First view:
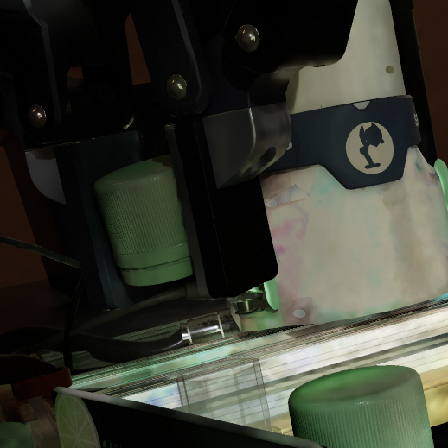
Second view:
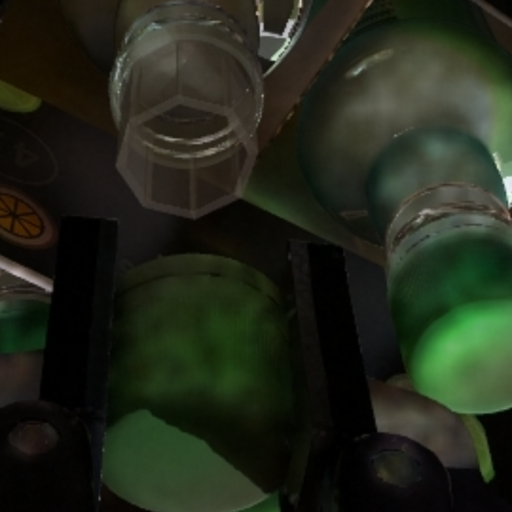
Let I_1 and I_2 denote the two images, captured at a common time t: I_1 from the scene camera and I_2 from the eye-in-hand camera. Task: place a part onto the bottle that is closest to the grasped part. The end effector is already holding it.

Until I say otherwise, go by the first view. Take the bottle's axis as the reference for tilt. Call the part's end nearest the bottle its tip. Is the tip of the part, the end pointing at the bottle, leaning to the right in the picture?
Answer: Yes
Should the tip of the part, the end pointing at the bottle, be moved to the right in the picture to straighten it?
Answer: No
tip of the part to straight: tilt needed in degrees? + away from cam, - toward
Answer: -9°
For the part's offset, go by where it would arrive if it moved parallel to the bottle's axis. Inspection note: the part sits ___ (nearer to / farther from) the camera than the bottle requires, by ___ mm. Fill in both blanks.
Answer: Nearer to, 8 mm
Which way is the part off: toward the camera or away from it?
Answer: Toward the camera, 8 mm.
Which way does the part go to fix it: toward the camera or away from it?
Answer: Away from the camera, 8 mm.
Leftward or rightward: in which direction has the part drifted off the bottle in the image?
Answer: Leftward
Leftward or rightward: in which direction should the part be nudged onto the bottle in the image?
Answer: Rightward
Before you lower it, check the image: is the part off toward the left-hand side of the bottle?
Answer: Yes
